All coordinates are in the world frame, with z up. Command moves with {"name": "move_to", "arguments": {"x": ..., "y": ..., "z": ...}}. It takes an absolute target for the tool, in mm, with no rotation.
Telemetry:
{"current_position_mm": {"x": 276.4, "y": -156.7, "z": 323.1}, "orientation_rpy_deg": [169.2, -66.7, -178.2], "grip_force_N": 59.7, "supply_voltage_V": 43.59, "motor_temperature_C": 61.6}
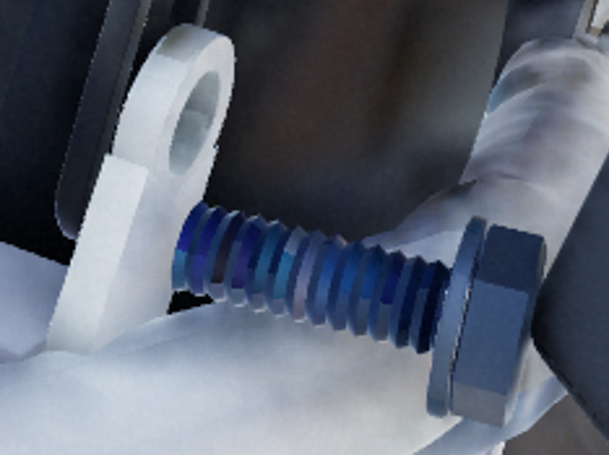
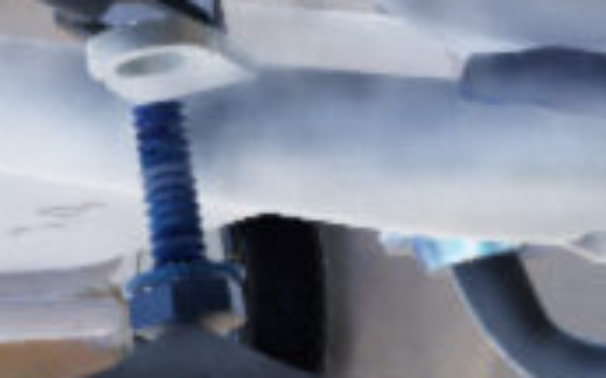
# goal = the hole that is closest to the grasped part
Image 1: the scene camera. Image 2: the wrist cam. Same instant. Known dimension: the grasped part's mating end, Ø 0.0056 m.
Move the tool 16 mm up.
{"name": "move_to", "arguments": {"x": 276.4, "y": -156.7, "z": 339.1}}
